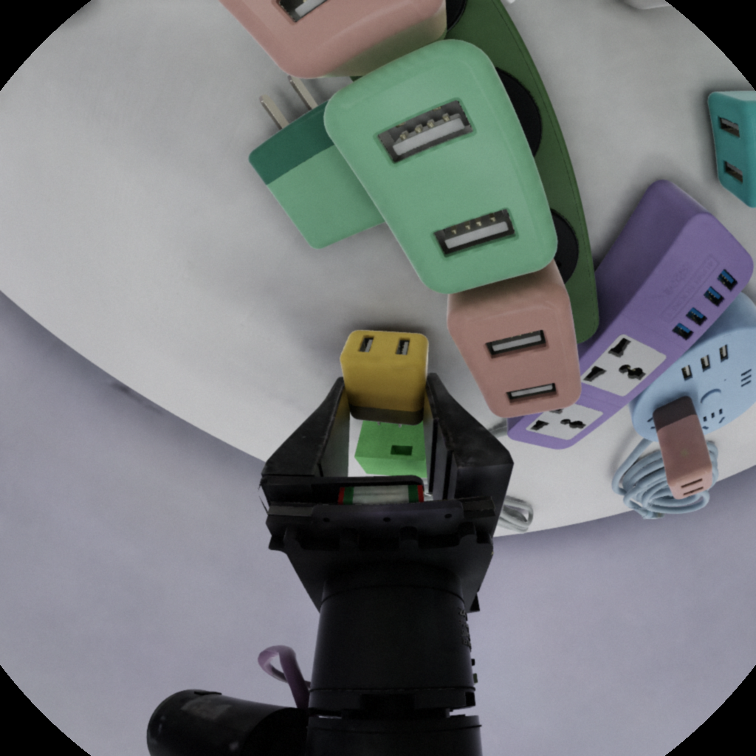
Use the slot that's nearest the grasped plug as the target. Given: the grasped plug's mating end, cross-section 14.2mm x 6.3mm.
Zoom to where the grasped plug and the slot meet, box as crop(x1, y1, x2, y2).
crop(330, 380, 450, 500)
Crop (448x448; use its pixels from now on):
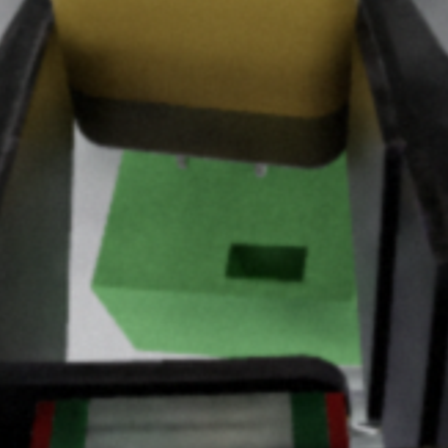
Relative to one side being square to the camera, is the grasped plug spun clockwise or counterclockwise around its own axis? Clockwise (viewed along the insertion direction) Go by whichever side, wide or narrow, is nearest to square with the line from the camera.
Clockwise
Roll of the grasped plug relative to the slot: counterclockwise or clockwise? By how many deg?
Counterclockwise, 1°
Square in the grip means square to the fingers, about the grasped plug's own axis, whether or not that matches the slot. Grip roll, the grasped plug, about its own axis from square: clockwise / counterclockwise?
Clockwise
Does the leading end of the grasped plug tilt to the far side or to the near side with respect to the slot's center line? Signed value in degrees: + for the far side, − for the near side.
-3
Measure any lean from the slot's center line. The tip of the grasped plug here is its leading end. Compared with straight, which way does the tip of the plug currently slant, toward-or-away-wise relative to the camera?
Toward the camera
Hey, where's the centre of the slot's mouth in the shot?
[266, 262]
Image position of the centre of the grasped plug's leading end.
[223, 164]
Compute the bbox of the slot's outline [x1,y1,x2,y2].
[224, 243, 307, 281]
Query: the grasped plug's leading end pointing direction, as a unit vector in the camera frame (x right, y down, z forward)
[0.07, 0.72, 0.69]
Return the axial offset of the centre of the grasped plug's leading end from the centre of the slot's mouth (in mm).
35.9 mm
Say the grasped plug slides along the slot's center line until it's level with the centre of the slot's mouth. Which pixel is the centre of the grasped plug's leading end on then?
[265, 261]
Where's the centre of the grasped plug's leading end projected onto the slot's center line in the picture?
[223, 165]
